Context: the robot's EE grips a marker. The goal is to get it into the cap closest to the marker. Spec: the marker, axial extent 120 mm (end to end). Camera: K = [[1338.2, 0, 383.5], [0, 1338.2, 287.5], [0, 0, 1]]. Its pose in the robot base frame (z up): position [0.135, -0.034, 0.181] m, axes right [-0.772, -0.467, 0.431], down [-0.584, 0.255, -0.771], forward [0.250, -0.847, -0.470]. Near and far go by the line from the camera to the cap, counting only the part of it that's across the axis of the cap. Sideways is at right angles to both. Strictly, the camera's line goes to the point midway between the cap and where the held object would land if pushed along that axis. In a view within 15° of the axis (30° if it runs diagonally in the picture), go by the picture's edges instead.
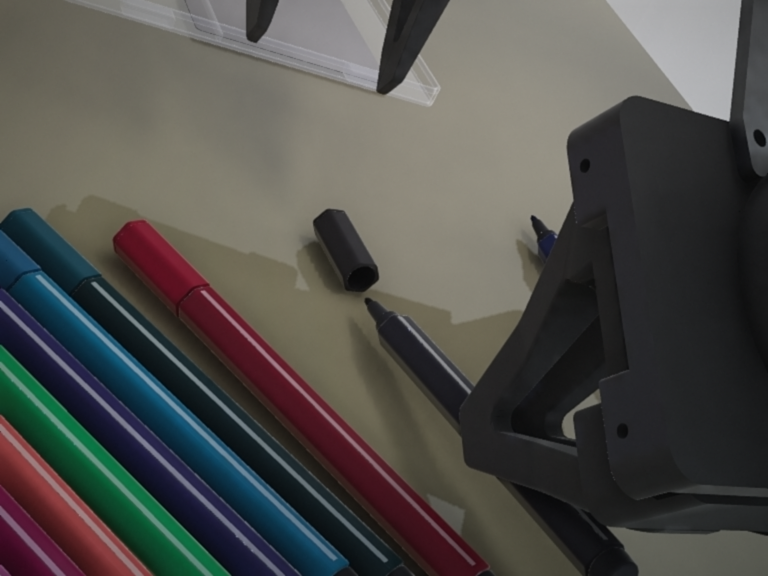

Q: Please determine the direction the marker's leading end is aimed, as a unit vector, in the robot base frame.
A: [0.82, -0.55, -0.18]
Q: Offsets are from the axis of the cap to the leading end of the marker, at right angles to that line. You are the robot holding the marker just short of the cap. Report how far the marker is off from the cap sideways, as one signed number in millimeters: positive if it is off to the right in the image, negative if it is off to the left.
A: -1.8 mm
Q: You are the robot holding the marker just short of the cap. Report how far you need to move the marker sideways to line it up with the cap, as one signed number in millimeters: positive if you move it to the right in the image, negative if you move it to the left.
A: +1.8 mm
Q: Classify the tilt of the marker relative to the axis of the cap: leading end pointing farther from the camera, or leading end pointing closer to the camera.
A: Farther
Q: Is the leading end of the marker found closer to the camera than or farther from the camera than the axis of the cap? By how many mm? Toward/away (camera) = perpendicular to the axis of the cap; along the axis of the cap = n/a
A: 2.3 mm closer
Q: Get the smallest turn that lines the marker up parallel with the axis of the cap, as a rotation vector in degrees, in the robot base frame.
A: [-6, -9, -1]
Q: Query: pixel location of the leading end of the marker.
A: (365, 298)
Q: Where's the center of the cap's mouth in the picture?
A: (361, 278)
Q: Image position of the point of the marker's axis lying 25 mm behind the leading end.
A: (408, 345)
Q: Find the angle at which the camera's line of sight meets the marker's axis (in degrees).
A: 41
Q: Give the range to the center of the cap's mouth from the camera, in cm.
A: 37.2 cm
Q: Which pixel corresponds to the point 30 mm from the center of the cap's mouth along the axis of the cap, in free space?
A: (402, 349)
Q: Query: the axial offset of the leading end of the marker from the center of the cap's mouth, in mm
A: 9.6
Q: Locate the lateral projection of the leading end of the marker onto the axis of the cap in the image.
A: (374, 299)
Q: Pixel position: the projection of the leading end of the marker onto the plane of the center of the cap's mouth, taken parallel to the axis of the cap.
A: (353, 276)
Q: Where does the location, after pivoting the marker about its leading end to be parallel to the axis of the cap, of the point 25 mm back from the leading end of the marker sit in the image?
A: (399, 359)
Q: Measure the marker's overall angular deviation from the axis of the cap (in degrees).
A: 10
